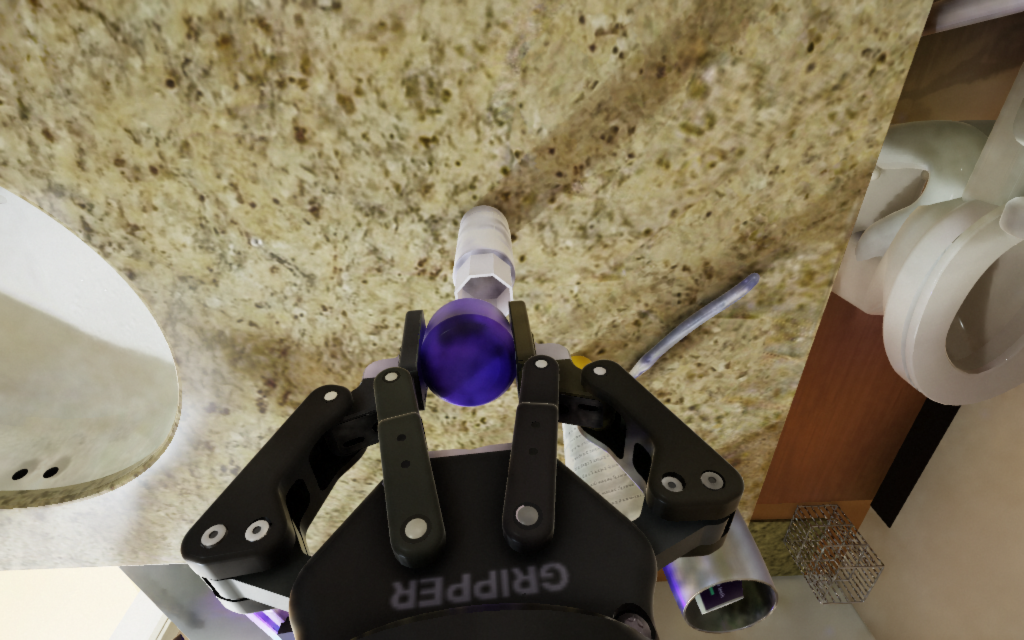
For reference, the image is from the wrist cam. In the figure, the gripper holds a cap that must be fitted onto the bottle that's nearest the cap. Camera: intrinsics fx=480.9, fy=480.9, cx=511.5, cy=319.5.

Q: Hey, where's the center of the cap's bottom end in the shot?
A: (469, 338)
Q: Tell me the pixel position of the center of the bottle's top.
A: (484, 300)
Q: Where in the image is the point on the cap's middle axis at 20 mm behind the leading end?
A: (467, 355)
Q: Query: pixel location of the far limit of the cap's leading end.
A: (467, 379)
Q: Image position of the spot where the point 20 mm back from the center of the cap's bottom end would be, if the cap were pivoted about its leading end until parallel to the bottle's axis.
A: (467, 366)
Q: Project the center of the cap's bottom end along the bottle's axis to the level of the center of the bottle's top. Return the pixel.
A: (472, 290)
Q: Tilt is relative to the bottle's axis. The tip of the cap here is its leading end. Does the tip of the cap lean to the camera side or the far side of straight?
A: It leans to the far side, by 14°.
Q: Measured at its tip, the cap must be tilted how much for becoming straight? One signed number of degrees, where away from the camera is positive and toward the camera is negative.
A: -14°
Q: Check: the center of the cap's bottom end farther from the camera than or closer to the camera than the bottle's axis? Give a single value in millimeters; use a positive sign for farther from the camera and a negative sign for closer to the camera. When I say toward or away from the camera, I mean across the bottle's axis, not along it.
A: -5.5
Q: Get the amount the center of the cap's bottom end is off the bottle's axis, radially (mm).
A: 8.3
